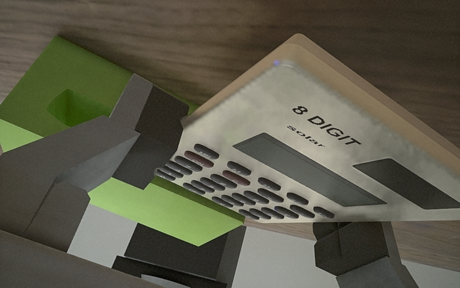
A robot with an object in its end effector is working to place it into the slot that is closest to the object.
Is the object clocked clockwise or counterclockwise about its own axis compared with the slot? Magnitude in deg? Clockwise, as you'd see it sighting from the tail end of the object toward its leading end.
0.9° counterclockwise
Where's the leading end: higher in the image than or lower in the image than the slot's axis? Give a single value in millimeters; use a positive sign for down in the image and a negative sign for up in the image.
20.7
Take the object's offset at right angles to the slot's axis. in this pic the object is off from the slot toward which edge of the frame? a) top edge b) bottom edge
b
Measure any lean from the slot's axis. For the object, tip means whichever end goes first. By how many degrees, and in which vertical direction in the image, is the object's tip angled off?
11.6° up
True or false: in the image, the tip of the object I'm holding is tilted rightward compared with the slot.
False
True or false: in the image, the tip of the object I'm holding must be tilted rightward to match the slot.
True
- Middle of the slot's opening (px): (130, 135)
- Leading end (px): (202, 187)
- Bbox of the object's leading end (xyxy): [135, 151, 257, 219]
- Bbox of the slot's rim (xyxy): [46, 89, 201, 175]
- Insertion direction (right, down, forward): [-0.40, 0.40, 0.82]
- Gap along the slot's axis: 9.1 mm
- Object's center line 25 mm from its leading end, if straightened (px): (228, 163)
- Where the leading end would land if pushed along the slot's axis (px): (194, 194)
